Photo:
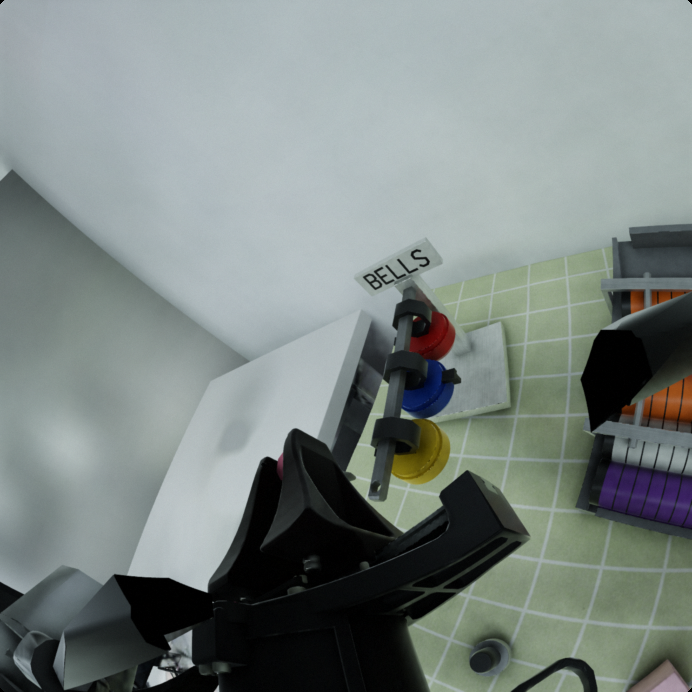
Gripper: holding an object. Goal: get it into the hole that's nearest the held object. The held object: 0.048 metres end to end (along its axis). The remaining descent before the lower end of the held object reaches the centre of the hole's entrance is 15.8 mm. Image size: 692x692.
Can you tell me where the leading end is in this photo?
(354, 477)

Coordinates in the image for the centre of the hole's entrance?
(375, 486)

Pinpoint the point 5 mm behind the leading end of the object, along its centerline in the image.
(348, 476)

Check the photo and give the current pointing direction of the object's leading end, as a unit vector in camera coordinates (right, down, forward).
[0.68, 0.38, 0.63]

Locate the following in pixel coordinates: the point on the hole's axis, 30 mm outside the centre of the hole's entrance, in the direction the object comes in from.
(341, 469)

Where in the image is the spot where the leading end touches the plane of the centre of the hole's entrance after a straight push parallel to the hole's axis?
(372, 486)

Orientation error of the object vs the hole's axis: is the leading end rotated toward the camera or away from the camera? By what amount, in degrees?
Unclear from this view: somewhere between 20.0 degrees toward and 11.0 degrees away. I'd look again from closer, or from another side.

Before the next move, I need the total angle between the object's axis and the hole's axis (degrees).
12.2 degrees
